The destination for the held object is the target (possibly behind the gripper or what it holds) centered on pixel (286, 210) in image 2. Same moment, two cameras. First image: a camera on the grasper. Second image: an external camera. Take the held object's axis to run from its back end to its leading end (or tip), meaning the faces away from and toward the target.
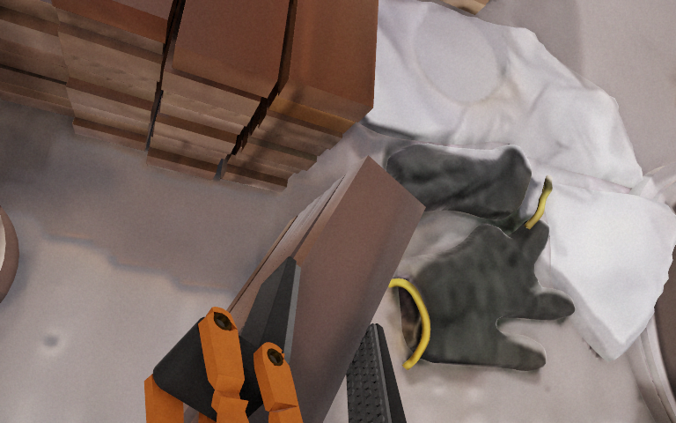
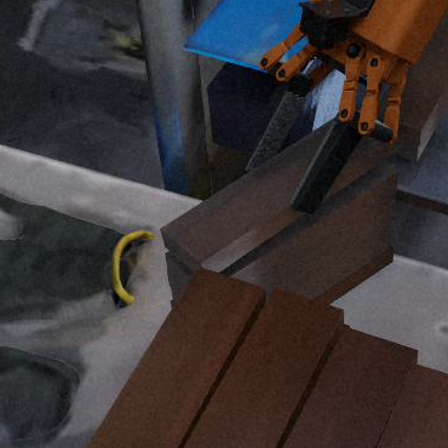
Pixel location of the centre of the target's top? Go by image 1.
(296, 322)
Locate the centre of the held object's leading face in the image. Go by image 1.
(306, 321)
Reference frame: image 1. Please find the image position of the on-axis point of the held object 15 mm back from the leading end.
(320, 321)
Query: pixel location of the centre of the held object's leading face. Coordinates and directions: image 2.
(286, 196)
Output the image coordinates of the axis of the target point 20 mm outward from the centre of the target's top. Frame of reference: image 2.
(285, 190)
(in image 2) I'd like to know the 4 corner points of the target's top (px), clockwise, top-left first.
(164, 253), (357, 139), (399, 171), (204, 292)
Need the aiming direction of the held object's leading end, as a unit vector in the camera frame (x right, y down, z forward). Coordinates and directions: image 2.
[0.06, 0.71, 0.70]
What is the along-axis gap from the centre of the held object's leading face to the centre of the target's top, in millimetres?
14.4 mm
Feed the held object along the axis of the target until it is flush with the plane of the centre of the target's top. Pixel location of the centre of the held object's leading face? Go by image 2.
(286, 211)
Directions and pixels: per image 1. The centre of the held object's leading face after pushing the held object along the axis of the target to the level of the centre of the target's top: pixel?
(296, 322)
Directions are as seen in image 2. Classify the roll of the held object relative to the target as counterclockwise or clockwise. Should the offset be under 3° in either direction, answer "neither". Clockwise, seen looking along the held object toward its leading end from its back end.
neither
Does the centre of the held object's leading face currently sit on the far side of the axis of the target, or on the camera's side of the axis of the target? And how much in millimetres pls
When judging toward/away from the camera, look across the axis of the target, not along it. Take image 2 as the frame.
camera's side, 0.3 mm
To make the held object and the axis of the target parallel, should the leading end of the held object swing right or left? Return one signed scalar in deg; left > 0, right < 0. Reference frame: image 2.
5
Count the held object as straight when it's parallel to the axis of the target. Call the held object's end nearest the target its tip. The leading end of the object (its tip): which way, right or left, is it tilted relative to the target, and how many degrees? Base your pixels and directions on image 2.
Right, 5°
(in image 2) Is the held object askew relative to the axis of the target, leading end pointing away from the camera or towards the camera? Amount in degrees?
towards, 2°
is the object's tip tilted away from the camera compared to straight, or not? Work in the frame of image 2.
no
